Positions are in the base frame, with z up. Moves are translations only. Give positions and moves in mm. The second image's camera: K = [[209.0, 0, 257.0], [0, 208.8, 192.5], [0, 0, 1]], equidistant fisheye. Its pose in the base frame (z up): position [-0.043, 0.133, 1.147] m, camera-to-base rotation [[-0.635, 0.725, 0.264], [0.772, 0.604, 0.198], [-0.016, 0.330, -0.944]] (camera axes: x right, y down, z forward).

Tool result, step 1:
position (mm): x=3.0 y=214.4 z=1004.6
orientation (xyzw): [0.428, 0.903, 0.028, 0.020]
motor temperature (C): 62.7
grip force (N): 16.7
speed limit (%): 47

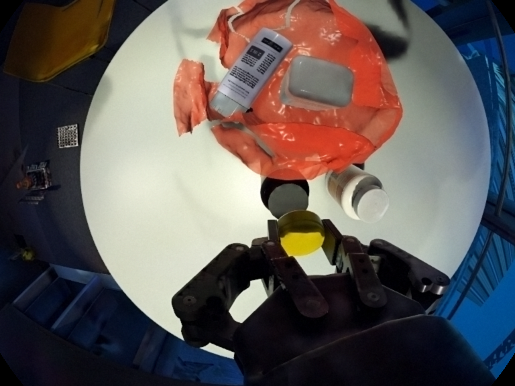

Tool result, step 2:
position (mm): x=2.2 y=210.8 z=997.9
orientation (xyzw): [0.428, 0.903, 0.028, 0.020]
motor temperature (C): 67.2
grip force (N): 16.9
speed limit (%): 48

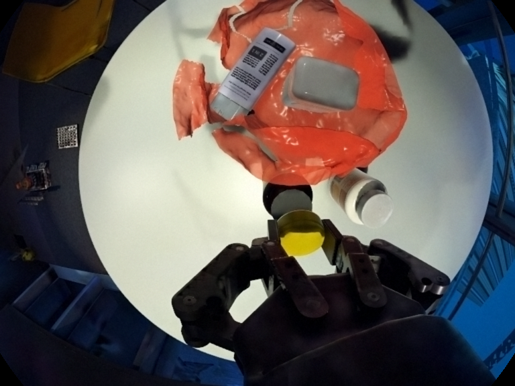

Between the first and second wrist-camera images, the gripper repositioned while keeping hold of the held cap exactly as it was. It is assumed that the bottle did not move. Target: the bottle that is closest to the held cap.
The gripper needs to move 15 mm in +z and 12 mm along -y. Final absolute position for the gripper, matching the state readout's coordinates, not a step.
x=2.2 y=198.8 z=1012.9
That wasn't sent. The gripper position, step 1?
x=3.0 y=214.4 z=1004.6
